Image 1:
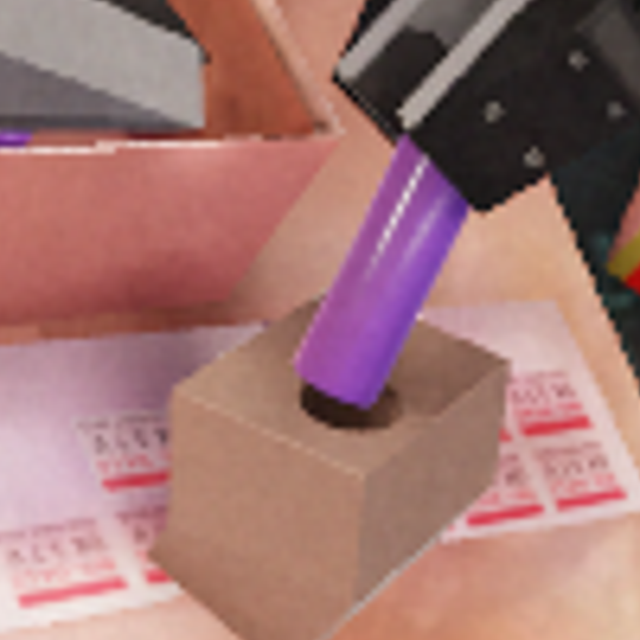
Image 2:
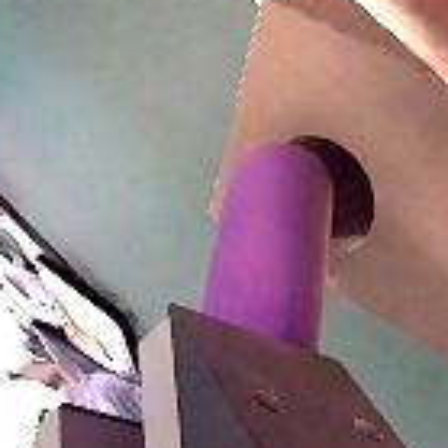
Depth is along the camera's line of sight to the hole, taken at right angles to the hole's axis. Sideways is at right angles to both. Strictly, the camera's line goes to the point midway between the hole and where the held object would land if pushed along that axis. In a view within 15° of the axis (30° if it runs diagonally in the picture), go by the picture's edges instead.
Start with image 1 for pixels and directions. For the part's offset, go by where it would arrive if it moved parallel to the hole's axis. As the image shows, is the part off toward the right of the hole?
No
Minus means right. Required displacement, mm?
-4.2 mm
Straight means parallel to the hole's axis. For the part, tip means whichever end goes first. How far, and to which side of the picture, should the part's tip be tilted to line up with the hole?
20° to the right
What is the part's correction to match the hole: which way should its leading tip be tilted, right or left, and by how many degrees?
Right, 20 degrees
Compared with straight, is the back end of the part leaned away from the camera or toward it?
Away from the camera
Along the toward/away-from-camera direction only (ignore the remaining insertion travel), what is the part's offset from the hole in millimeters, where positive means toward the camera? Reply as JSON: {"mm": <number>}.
{"mm": 3.4}
